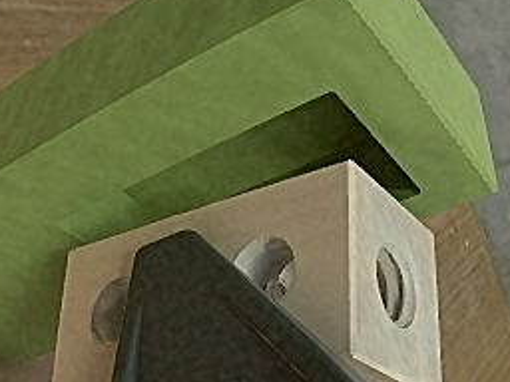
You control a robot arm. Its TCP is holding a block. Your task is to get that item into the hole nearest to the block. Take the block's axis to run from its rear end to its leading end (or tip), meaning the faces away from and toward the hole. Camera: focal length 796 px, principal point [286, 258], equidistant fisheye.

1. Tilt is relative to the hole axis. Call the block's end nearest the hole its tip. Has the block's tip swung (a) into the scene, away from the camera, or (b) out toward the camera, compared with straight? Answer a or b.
b
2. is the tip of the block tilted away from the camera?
no
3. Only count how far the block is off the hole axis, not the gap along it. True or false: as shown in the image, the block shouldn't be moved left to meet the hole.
False
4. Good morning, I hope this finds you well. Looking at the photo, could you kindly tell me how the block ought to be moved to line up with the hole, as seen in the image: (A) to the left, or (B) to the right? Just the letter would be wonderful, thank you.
A
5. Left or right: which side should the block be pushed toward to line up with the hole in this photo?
left
